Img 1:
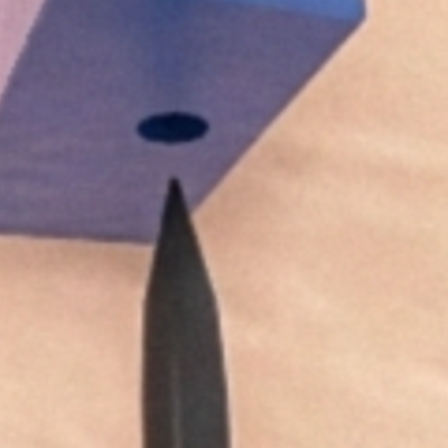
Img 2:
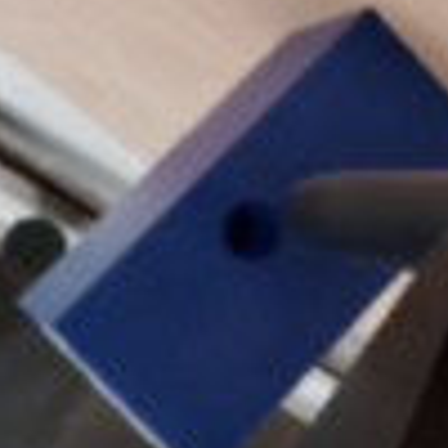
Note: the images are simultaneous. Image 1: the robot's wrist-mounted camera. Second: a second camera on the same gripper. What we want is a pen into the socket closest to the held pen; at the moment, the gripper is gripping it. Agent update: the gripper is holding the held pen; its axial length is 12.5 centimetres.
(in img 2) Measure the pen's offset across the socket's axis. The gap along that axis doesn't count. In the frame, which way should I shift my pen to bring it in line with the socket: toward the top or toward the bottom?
bottom
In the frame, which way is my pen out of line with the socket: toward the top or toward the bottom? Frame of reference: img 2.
top
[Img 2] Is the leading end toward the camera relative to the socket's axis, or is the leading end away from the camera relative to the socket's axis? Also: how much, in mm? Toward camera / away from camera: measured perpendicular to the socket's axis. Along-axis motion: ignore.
Away, 1.2 mm
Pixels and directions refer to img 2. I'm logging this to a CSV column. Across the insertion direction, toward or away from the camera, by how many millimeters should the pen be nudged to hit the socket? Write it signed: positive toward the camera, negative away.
1.2
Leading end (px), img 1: (174, 179)
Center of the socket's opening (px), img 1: (172, 128)
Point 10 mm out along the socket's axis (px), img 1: (178, 216)
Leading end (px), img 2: (274, 210)
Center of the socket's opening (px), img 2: (251, 231)
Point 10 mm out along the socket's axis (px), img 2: (276, 234)
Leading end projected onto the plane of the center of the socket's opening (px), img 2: (263, 209)
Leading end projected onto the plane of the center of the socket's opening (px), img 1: (172, 141)
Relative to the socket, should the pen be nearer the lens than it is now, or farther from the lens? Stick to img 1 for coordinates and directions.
Nearer
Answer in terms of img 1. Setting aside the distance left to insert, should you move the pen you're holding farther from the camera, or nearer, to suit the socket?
Nearer
